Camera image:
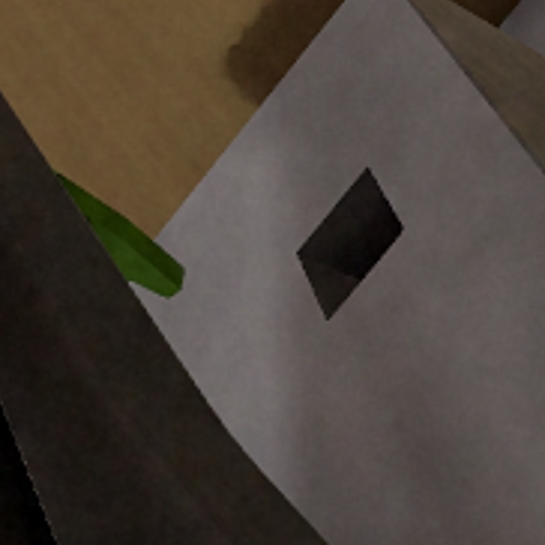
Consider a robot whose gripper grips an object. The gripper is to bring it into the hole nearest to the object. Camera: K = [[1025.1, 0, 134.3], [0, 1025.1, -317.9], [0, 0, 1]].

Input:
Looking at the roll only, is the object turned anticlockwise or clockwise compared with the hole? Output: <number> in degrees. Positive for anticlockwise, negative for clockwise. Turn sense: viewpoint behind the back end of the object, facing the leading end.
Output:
-24
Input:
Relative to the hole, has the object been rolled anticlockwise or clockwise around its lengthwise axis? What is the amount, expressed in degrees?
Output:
clockwise, 24°
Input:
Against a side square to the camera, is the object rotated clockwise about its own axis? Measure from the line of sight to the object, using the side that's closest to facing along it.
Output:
no
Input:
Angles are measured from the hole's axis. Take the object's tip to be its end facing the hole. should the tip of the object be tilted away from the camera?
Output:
yes
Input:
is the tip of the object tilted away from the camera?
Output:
no
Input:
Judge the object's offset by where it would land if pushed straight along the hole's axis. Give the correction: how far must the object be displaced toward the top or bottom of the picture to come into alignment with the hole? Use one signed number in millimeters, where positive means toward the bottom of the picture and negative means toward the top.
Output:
-8.5 mm
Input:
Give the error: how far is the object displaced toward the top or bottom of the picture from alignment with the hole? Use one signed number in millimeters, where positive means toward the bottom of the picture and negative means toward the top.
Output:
+8.5 mm
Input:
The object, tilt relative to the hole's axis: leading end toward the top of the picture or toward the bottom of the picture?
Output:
down
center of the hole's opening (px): (348, 241)
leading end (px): (177, 283)
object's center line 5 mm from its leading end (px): (129, 253)
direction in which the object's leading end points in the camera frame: [0.82, 0.57, 0.09]
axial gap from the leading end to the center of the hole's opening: 17.2 mm
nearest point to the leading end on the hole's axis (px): (211, 181)
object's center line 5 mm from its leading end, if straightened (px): (131, 266)
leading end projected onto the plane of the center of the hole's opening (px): (321, 340)
